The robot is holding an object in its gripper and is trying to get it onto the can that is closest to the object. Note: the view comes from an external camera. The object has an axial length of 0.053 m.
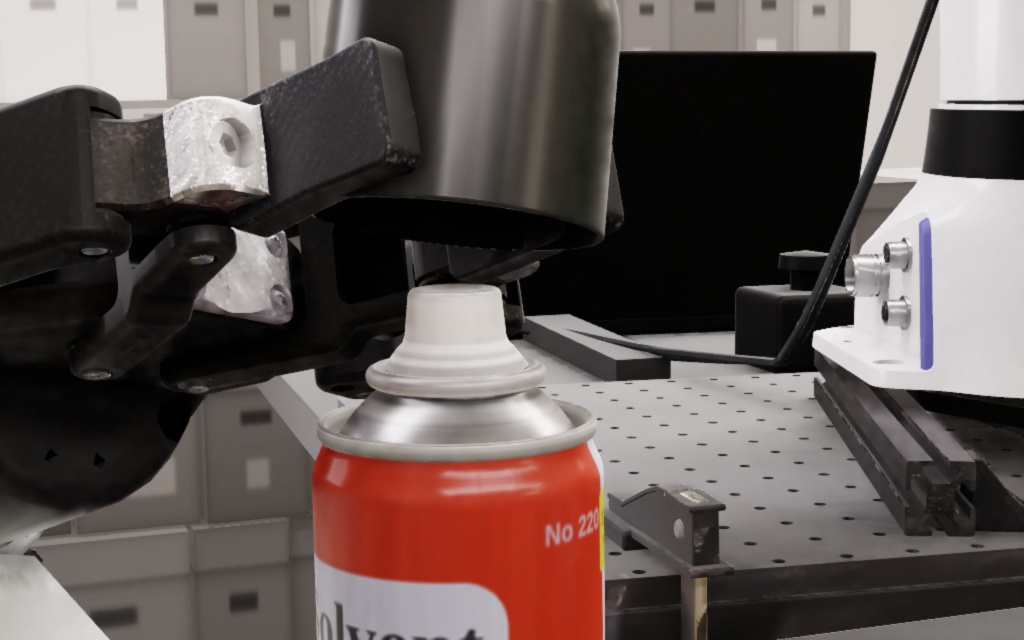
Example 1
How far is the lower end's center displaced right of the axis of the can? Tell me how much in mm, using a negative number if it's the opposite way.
0
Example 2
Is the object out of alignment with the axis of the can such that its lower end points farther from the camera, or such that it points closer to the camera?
closer
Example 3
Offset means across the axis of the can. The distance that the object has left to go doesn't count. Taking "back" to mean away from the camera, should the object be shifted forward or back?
back
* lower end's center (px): (454, 225)
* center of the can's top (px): (454, 288)
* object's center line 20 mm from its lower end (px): (465, 113)
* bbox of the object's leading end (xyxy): [303, 196, 603, 250]
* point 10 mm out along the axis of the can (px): (453, 232)
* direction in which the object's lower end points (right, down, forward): [-0.10, 0.99, -0.10]
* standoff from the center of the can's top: 11 mm
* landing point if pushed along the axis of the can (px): (455, 290)
